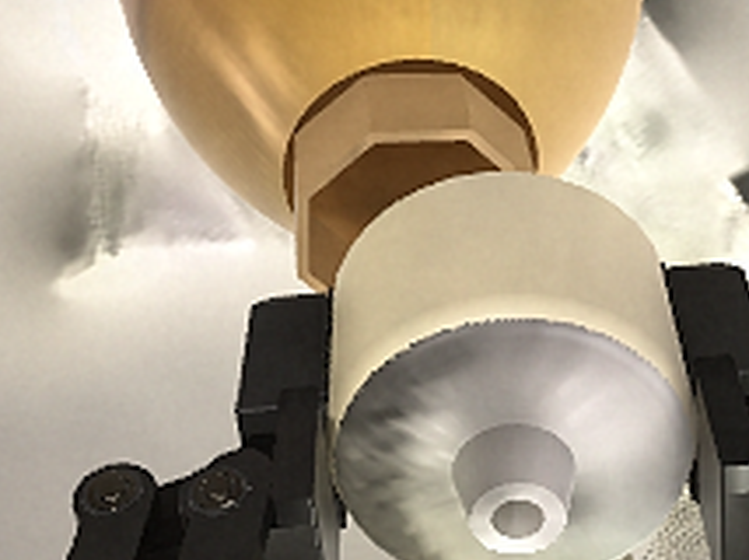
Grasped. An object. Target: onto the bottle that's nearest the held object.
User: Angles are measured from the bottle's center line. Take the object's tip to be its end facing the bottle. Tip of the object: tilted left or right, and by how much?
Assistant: Right by 5°
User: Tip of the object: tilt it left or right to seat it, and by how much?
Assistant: Left by 5°
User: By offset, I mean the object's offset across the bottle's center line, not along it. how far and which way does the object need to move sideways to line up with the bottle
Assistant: 7.9 mm left
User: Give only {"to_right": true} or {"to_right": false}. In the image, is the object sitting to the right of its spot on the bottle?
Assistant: {"to_right": true}
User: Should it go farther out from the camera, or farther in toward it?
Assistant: Farther out from the camera, 2.6 mm.
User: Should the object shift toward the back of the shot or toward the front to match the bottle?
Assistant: Toward the back
